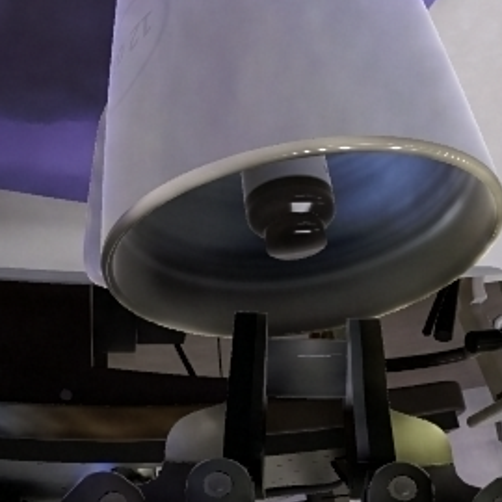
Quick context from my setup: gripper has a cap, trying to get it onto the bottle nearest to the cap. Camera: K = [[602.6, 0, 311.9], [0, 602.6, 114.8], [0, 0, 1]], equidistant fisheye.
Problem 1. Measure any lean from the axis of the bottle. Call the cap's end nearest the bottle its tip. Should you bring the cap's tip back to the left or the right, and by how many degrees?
The left, 11°

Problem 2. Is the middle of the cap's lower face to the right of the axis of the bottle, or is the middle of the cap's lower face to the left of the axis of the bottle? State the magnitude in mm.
1.5 mm left

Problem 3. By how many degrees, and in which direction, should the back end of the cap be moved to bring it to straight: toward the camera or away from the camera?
14°, toward the camera

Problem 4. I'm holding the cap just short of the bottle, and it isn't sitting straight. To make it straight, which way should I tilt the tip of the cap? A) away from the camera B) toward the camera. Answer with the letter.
A

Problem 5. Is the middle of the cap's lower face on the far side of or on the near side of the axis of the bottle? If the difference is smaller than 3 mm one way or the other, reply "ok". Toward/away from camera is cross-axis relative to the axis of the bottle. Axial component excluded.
ok
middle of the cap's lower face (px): [307, 341]
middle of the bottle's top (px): [296, 245]
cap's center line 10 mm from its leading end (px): [306, 382]
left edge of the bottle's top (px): [266, 250]
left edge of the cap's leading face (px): [262, 340]
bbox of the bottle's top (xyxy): [266, 230, 327, 259]
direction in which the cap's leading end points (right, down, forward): [0.02, -0.90, 0.43]
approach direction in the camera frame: [-0.17, -0.76, 0.62]
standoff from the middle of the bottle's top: 26.4 mm
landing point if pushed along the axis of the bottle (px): [291, 245]
